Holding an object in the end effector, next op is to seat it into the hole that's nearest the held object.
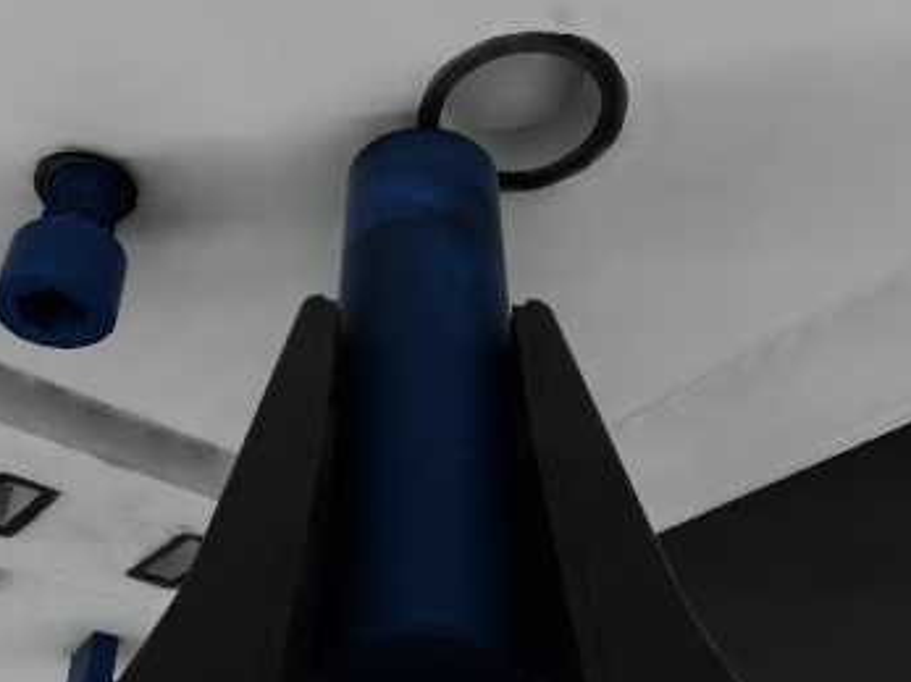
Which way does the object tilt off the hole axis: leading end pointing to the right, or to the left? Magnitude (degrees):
3.2 deg right

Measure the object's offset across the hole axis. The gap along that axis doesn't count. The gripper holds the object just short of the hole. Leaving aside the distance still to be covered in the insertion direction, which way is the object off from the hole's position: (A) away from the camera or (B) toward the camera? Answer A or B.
A
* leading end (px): (421, 180)
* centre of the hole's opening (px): (520, 118)
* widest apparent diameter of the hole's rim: 165 px
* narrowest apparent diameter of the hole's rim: 120 px
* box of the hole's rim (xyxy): [439, 53, 602, 175]
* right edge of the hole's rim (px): (603, 105)
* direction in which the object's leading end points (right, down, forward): [0.08, -0.69, 0.72]
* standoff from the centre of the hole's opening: 4 mm
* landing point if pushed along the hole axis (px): (419, 152)
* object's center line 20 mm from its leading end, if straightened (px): (435, 332)
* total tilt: 3.3 deg
